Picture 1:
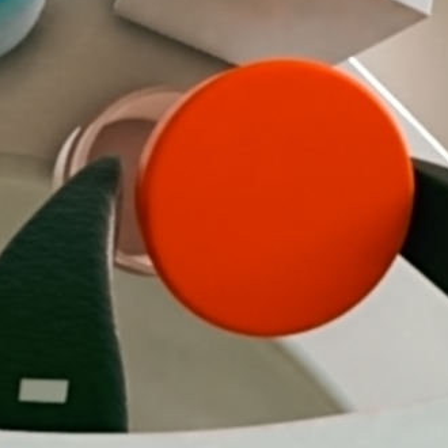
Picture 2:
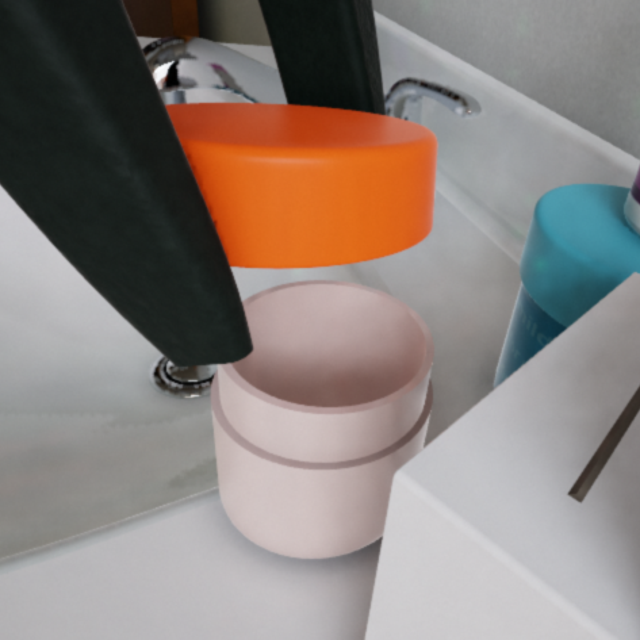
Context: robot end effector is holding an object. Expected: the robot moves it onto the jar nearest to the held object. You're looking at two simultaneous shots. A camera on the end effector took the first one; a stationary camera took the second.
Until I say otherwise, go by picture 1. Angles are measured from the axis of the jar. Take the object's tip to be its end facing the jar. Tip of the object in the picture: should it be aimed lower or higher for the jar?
lower
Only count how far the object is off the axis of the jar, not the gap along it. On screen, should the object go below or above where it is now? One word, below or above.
above
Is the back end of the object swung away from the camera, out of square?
No
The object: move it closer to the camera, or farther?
Closer
